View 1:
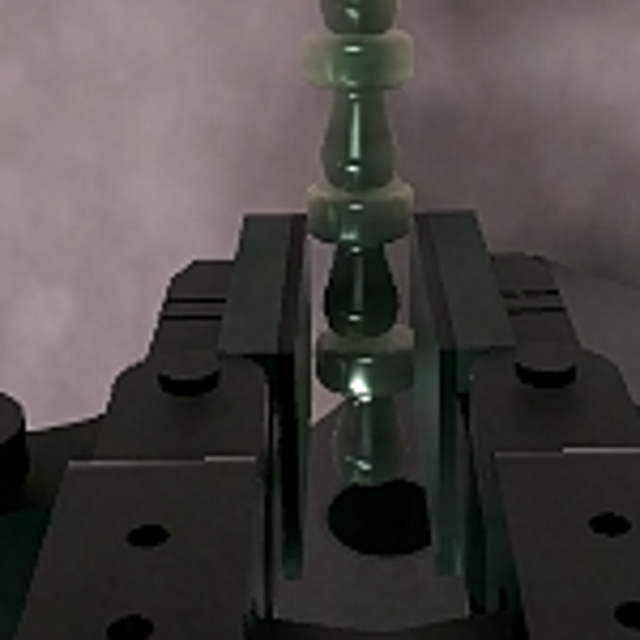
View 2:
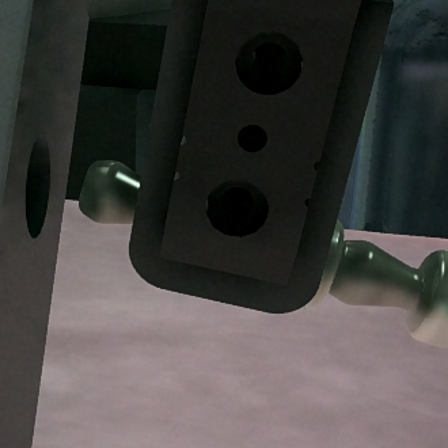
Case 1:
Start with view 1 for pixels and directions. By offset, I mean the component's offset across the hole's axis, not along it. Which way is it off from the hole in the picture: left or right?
Left

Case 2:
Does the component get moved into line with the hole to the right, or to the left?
right

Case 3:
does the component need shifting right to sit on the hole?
yes

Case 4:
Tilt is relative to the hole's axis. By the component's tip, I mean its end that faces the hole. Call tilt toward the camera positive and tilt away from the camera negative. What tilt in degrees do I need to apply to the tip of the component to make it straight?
-14°

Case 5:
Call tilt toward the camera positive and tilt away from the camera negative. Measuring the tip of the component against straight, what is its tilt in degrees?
+14°
